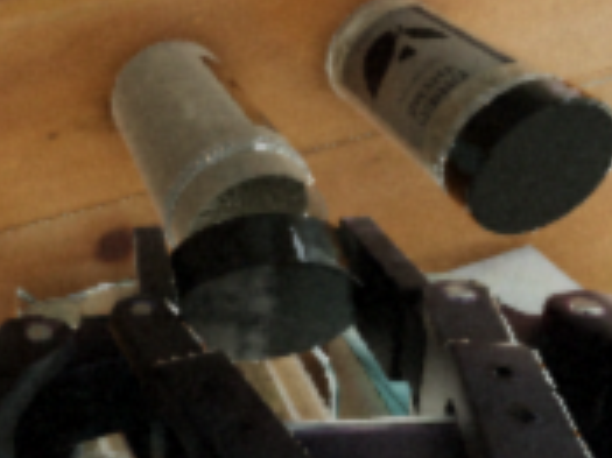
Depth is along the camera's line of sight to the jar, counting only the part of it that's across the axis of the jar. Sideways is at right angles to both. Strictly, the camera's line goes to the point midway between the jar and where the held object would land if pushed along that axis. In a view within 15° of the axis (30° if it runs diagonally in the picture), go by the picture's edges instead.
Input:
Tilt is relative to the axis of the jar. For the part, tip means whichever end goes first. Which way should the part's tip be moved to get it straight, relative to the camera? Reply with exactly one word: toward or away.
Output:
away
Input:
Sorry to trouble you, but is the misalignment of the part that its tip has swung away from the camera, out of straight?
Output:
No
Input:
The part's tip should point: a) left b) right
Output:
a
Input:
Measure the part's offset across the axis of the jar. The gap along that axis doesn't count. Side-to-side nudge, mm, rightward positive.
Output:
4.5 mm
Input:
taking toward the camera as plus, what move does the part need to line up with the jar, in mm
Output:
-10.6 mm
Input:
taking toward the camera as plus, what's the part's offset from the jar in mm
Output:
+10.6 mm
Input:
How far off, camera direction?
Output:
10.6 mm too close to the camera.
